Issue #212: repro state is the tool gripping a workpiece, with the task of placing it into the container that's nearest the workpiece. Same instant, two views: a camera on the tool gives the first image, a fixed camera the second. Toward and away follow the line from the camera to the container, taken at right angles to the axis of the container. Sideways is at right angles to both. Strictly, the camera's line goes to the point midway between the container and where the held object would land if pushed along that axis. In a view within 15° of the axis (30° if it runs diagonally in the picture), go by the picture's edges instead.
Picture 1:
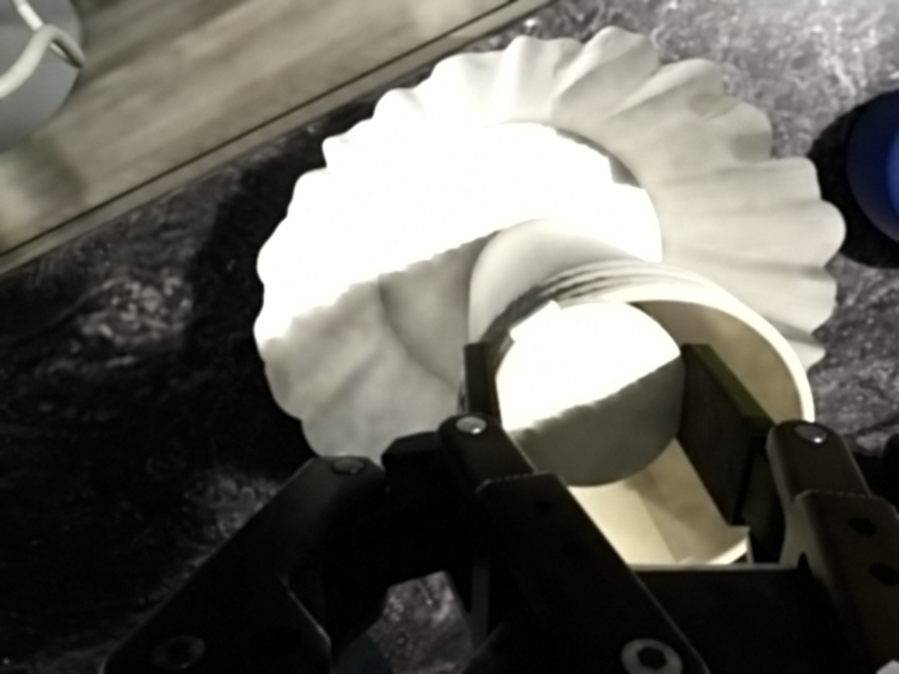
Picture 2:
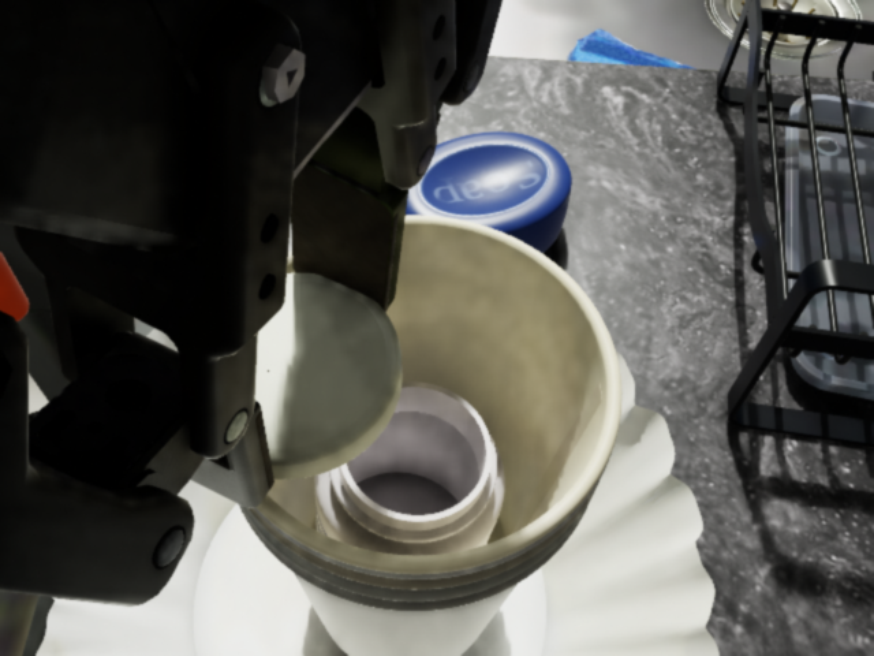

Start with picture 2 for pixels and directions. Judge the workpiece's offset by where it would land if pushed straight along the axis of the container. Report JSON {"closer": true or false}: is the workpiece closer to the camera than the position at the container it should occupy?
{"closer": true}
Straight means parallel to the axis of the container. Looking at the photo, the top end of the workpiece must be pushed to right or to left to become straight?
right
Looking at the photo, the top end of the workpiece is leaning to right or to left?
left
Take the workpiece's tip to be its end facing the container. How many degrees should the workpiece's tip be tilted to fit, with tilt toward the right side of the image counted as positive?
-3°
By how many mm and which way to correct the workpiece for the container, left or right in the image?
25.2 mm right
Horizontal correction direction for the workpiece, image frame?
right
